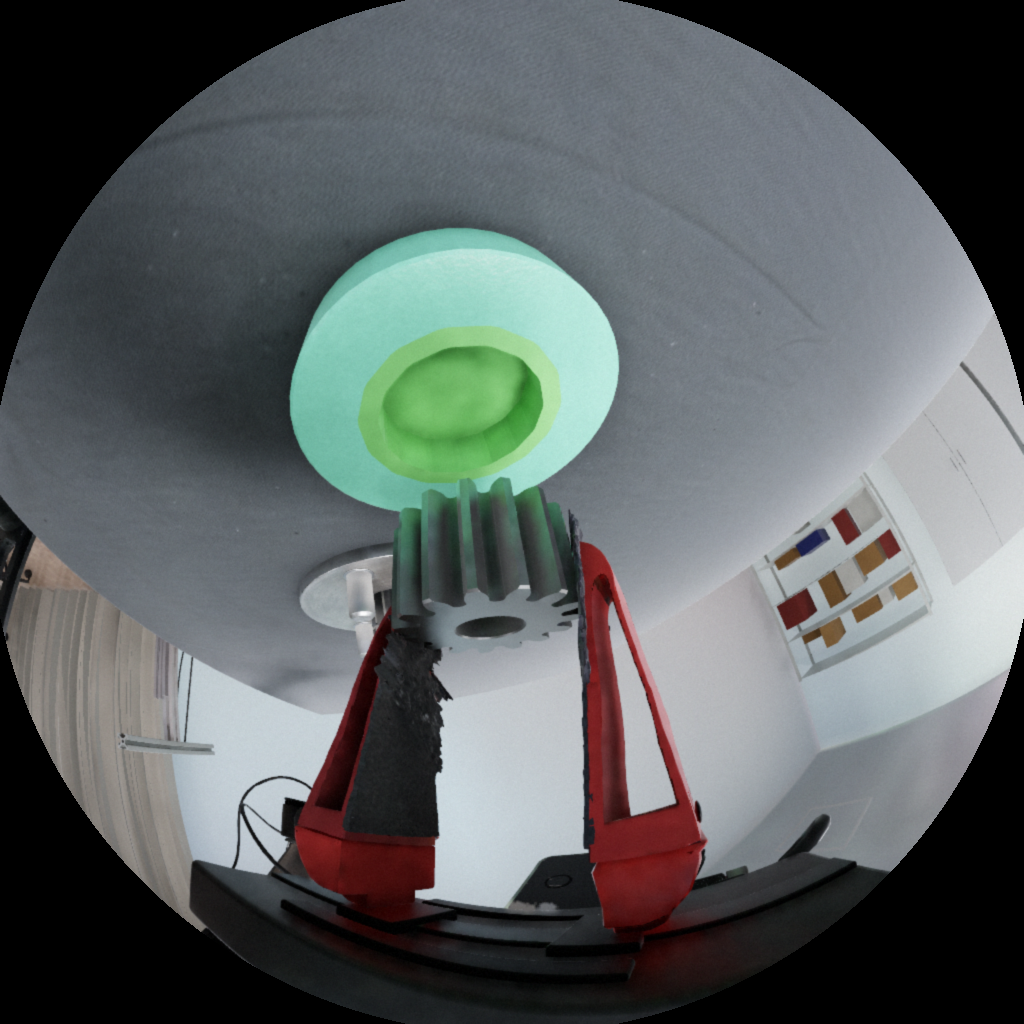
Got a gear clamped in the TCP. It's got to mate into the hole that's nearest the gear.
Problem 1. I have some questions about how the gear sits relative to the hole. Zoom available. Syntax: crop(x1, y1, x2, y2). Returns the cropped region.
crop(220, 320, 640, 740)
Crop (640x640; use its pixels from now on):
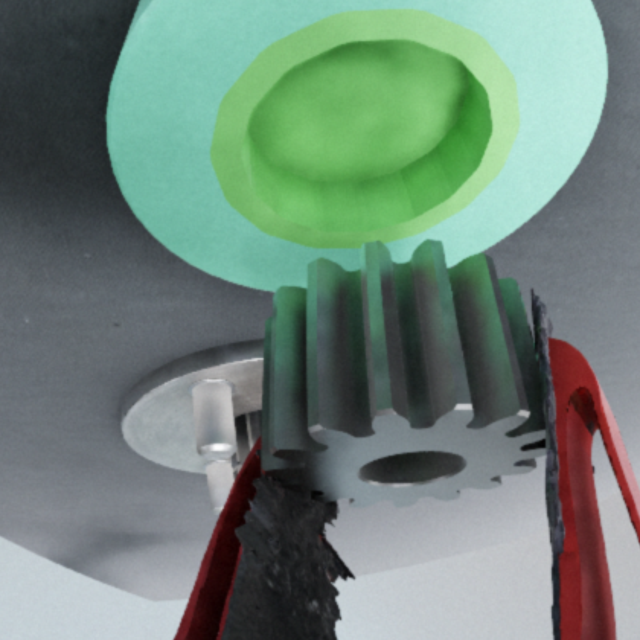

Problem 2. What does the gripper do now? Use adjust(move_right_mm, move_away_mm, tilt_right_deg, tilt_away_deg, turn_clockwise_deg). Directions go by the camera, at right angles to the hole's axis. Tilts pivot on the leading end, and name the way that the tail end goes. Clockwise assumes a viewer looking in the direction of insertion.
adjust(3.4, -11.3, 7, 5, 0)

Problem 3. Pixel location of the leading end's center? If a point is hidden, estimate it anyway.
(395, 323)

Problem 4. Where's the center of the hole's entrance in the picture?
(370, 149)

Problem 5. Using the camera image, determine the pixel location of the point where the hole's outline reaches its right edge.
(493, 121)

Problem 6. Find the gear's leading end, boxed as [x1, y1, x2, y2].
[267, 237, 520, 383]

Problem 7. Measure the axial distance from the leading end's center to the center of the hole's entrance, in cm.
3.0

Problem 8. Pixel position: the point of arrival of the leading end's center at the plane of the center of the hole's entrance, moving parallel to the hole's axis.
(363, 194)

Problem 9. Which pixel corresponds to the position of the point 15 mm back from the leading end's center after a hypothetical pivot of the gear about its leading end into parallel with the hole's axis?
(417, 406)

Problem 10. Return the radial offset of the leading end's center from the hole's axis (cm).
1.2
